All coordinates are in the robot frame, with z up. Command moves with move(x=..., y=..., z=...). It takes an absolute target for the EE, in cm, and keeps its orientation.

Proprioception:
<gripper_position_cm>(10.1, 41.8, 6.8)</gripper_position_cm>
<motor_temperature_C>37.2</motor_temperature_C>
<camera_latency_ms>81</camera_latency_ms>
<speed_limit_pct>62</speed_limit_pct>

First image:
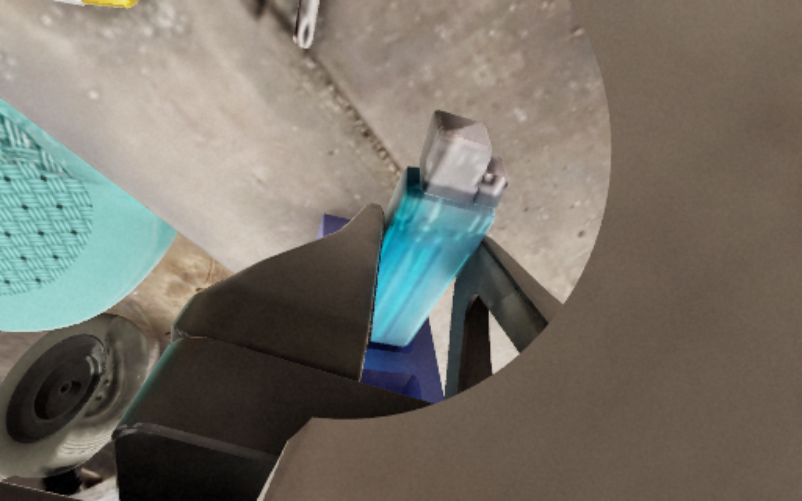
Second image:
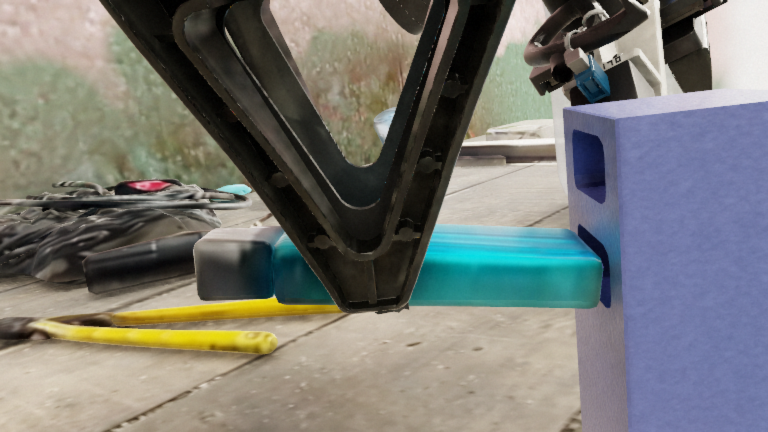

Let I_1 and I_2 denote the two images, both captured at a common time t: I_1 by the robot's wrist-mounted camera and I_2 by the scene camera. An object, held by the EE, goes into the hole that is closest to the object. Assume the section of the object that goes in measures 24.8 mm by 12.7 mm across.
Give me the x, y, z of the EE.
(10.1, 41.8, 6.8)
